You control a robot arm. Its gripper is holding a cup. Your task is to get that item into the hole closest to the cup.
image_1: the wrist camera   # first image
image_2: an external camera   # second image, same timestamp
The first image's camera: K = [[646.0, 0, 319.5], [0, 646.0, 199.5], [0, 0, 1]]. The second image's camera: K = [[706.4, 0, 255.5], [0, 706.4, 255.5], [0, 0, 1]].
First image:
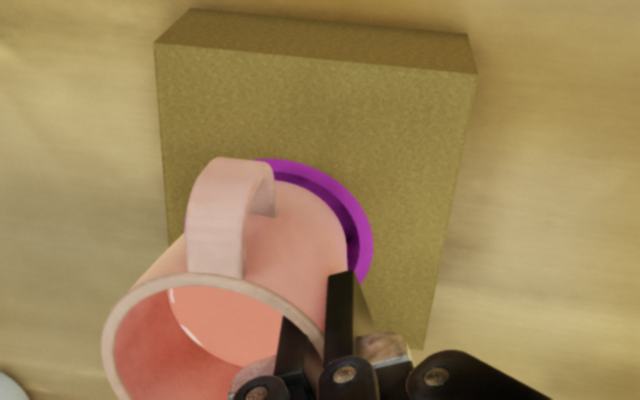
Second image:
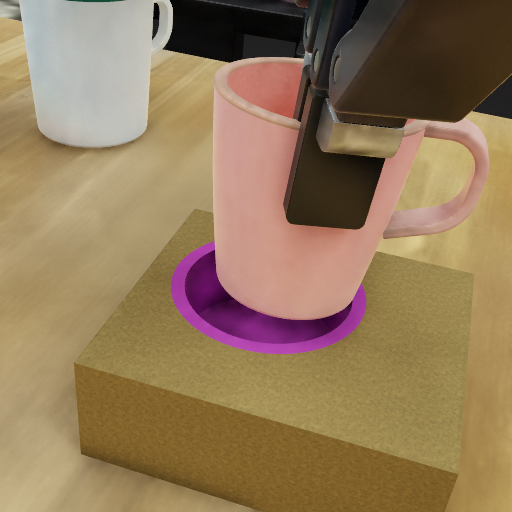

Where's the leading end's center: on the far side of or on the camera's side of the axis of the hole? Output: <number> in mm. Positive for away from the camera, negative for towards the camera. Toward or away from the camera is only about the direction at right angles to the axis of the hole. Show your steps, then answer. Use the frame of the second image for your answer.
The second image: leading end at [285, 280], hole at [268, 287]
The first image: leading end at [278, 240], hole at [277, 243]
Let g be the gap along the axis, d the offset away from the second image's camera, and s the offset to the right in the second image
s ≈ 5.2 mm
In the second image it looks 3.2 mm out along the axis: 0.81 g + 0.59 d - 0.01 s = 3.2
In the first image it looks 0.0 mm across the axis (right is positive): -0.92 d - 0.39 s = 0.0
Solving: g = 5.6 mm, d = -2.2 mm
Answer: -2.2
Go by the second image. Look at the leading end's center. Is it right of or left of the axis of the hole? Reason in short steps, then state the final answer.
Leading end at [285, 280], hole at [268, 287]
Gap along the axis ≈ 5.6 mm
Pushed straight in, it lands at [283, 293]
Its miss has a component of 15.2 px right
Scale that way ≈ 2.91 px/mm
Offset = 15.2 / 2.91 = 5.2 mm
Answer: Right
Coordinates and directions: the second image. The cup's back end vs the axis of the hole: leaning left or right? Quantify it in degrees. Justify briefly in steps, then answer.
Leading end at [285, 280]
10 mm back along its center line: [290, 255]
If it were straight, that would be at [288, 255]
The difference has a component of 1.6 px right
At about 3.03 px/mm, that's 1.6 / 3.03 = 0.5 mm
Its back end leans asin(0.5 / 10) = 3° that way, so its leading end points left
Answer: Right, 3 degrees
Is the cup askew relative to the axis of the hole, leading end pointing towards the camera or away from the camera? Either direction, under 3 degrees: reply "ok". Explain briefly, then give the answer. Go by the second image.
If it were straight, the cup would be seen about 54° from end-on
It's seen about 58° from end-on
Its back end leans 58 - 54 = 4° away from the camera, so its leading end points towards the camera
Answer: Towards
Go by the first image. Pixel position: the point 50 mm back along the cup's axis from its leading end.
[236, 336]
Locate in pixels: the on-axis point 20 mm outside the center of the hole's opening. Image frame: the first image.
[267, 278]
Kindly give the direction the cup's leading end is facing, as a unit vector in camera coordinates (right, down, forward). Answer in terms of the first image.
[0.17, -0.47, 0.86]
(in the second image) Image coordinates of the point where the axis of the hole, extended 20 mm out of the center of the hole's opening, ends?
[274, 239]
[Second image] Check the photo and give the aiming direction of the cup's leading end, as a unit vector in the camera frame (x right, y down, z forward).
[-0.14, 0.85, 0.51]
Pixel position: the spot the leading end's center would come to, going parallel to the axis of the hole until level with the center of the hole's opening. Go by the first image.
[281, 230]
